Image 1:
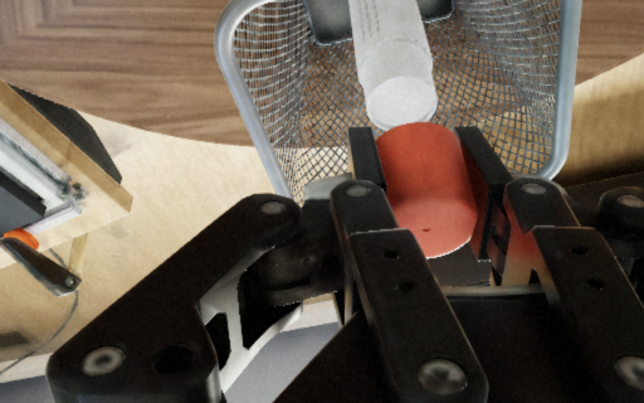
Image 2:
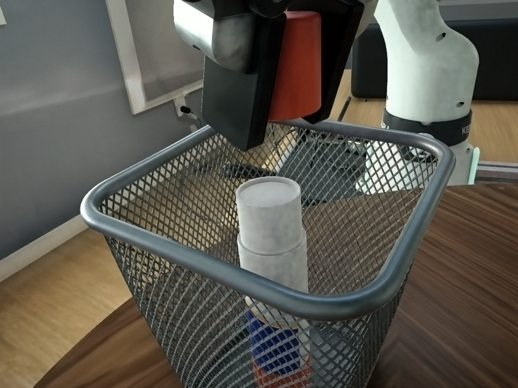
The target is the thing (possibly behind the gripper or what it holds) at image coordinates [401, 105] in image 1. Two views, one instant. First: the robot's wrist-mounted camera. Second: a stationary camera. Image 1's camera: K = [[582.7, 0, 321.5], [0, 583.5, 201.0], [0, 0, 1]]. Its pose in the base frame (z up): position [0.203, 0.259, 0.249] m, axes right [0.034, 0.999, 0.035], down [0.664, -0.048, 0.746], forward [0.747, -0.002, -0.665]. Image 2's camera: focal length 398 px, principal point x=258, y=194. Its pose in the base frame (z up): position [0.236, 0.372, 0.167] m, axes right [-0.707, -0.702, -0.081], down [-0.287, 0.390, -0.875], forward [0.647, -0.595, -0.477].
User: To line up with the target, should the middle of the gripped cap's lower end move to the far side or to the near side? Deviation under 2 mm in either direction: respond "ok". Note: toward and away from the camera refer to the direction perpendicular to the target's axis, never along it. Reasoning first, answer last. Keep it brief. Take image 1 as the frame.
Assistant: Image 1: leading end at x=413, y=157, target at x=401, y=105
Image 2: leading end at x=277, y=107, target at x=267, y=190
Let g be the gap along the axis, d the offset away from image 1's camera, and s the offset to the right in image 1
s ≈ 0.5 mm
In image 1 it looks 15.0 mm out along the axis: 0.64 g + 0.77 d = 15.0
In image 2 it looks 4.9 mm across the axis (right is positive): -0.84 d - 0.55 s = 4.9
Solving: g = 30.8 mm, d = -6.2 mm
Final answer: far side

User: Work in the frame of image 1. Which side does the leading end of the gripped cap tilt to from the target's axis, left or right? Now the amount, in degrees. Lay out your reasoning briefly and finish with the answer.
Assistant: Leading end at x=413, y=157
20 mm back along its center line: x=423, y=211
If it were straight, that would be at x=424, y=211
The difference has a component of 1.1 px left
At about 3.92 px/mm, that's 1.1 / 3.92 = 0.3 mm
Its rear end leans asin(0.3 / 20) = 1° that way, so its leading end points right
Final answer: right, 1 degree
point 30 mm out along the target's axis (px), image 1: x=414, y=171
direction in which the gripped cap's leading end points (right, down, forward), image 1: [-0.02, -0.74, 0.67]
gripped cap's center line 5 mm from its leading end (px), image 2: x=276, y=91
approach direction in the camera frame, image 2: [0.08, 0.88, 0.48]
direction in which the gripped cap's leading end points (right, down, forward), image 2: [0.07, 0.88, 0.47]
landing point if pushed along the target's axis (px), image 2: x=282, y=194
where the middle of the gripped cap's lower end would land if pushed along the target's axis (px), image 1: x=400, y=90

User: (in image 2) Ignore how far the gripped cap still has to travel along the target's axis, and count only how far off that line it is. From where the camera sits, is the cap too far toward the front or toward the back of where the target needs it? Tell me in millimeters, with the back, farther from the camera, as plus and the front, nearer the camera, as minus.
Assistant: -3.7 mm

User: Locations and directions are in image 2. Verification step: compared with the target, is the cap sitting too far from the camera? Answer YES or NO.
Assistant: NO
